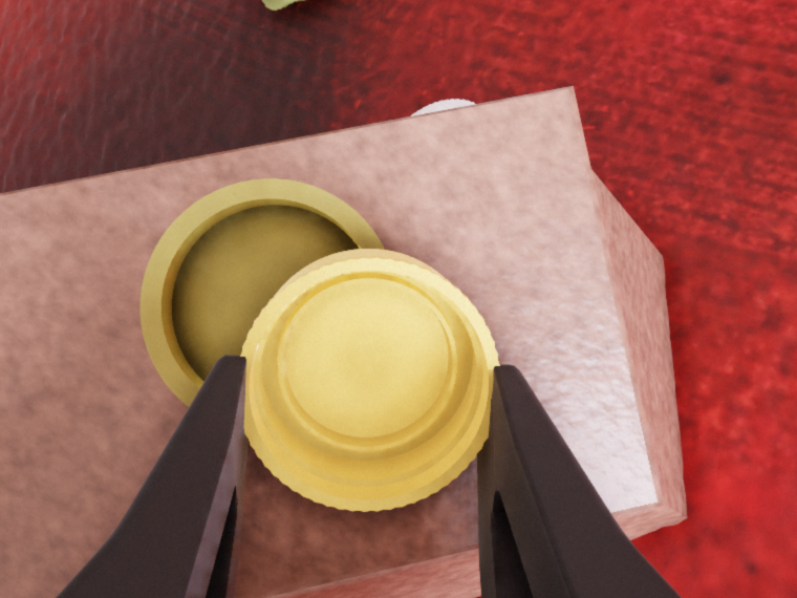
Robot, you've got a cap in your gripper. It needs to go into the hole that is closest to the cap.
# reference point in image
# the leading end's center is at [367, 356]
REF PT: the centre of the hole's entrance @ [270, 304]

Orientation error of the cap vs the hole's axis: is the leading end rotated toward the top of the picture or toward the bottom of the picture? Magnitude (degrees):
14° up
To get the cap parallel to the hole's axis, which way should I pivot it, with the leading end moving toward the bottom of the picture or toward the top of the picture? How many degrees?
14° down
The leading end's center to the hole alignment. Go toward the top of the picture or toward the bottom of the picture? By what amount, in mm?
7.2 mm up
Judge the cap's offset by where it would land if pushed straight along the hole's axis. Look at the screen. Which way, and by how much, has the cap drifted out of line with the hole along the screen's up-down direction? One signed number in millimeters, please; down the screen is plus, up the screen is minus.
+7.2 mm
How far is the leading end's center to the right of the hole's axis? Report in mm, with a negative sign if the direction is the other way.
14.7
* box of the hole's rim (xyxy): [162, 199, 376, 412]
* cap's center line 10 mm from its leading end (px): [369, 380]
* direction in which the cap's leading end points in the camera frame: [-0.11, -0.17, 0.98]
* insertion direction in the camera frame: [-0.08, 0.08, 0.99]
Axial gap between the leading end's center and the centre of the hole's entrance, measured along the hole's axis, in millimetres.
Hard to tell from nearly end-on: about 15 to 31 mm. A look from the side would help.
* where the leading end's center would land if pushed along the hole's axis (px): [367, 352]
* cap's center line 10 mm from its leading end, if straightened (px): [367, 359]
